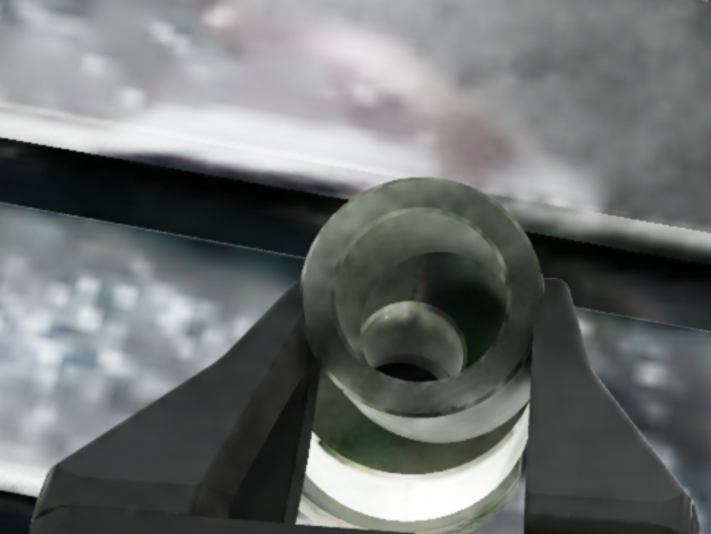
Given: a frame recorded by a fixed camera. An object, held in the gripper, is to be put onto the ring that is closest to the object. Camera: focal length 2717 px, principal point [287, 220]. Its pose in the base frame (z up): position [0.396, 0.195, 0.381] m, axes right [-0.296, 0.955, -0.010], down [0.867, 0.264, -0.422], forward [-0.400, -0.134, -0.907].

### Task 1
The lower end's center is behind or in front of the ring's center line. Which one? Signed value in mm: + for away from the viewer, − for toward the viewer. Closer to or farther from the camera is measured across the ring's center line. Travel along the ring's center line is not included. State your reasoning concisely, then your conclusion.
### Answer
Lower end at [439, 330], ring at [410, 353]
Gap along the axis ≈ 6.9 mm
Pushed straight on, it lands at [438, 348]
Its miss has a component of 8.2 px away from the viewer
Scale that way ≈ 6.08 px/mm
Offset = 8.2 / 6.08 = 1.3 mm
=> +1.3
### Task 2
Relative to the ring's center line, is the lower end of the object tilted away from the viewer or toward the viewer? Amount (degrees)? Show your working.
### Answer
Lower end at [439, 330]
30 mm back along its center line: [422, 299]
If it were straight, that would be at [448, 248]
The difference has a component of 49.9 px toward the viewer
At about 6.54 px/mm, that's 49.9 / 6.54 = 7.6 mm
Its tail end leans asin(7.6 / 30) = 15° that way, so its lower end points away from the viewer
=> Away, 15°
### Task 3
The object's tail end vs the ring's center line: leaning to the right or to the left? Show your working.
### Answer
Lower end at [439, 330]
30 mm back along its center line: [422, 299]
If it were straight, that would be at [448, 248]
The difference has a component of 21.7 px to the left
At about 7.16 px/mm, that's 21.7 / 7.16 = 3.0 mm
Its tail end leans asin(3.0 / 30) = 6° that way, so its lower end points to the right
=> Left
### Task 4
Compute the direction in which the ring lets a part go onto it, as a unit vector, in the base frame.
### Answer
[0.00, 0.00, -1.00]
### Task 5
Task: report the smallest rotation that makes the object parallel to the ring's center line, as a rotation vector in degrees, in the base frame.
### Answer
[-3, -16, 0]
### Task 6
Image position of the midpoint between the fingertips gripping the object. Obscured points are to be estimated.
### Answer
[431, 311]
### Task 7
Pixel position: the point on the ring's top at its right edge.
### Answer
[543, 366]
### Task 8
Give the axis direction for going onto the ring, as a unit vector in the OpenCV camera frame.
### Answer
[0.01, 0.42, 0.91]
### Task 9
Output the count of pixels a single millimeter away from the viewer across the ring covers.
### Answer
6.1
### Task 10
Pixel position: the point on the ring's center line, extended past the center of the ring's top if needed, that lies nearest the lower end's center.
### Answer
[412, 336]
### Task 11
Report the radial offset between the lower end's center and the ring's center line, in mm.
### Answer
4.3 mm
